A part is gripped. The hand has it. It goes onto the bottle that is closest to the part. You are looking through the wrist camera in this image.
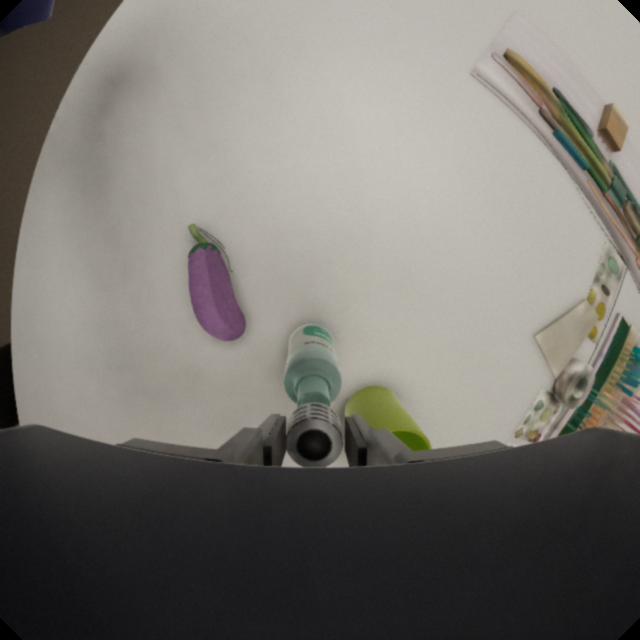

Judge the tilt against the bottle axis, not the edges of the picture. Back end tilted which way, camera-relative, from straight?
Toward the camera.
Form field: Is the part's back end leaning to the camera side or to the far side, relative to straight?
The back end leans 15° to the camera side.
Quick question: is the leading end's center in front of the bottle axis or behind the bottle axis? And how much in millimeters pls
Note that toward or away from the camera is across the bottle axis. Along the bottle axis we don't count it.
5 mm in front
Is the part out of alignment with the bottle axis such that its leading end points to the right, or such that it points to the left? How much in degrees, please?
1 degree right
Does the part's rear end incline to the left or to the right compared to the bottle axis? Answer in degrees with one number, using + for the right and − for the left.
-1
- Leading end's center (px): (314, 427)
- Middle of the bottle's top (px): (313, 405)
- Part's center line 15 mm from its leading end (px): (314, 438)
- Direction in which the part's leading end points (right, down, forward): [-0.02, 0.00, 1.00]
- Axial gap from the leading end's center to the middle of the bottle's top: 30 mm
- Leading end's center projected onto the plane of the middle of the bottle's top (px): (313, 399)
